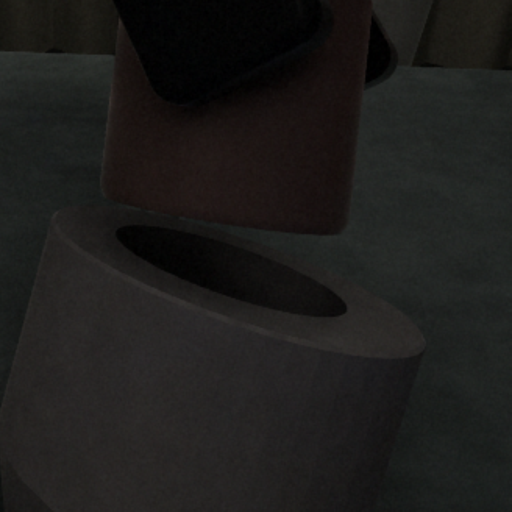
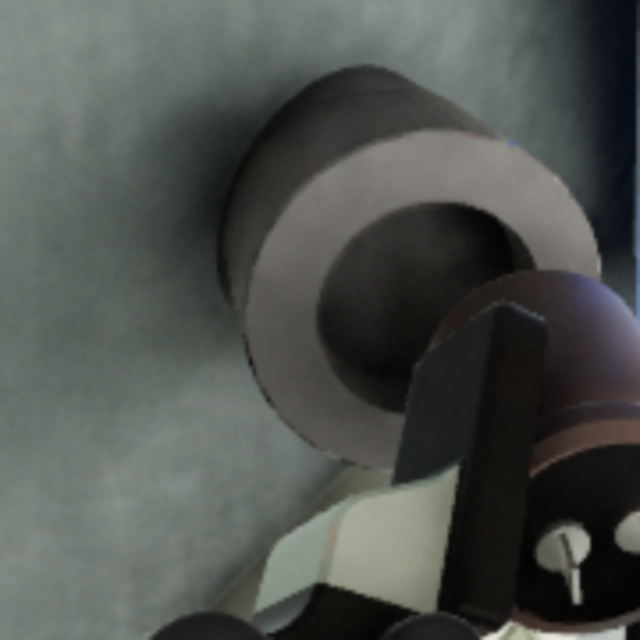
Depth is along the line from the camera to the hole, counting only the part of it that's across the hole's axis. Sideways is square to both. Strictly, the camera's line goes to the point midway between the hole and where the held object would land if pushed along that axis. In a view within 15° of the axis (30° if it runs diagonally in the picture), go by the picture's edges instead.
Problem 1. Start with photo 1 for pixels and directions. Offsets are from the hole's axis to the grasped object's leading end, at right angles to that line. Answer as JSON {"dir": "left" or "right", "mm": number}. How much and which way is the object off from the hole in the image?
{"dir": "left", "mm": 3.2}
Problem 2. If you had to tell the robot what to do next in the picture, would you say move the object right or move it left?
I'd say move it right.
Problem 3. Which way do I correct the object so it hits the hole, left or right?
right
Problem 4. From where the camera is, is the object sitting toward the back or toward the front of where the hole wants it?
front
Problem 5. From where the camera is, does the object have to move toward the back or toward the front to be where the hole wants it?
back
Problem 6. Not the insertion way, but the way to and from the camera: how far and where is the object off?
13.3 mm too close to the camera
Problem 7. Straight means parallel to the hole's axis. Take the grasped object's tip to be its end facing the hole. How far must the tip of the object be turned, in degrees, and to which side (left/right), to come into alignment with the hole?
9.0 degrees, left
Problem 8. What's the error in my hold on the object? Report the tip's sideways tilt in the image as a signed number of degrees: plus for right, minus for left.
9.0°
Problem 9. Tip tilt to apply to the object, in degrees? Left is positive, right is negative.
+9.0°
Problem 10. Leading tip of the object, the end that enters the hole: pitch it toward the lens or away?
Away
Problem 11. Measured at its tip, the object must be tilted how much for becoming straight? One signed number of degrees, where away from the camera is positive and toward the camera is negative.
+4.5°
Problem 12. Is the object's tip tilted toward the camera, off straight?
Yes.
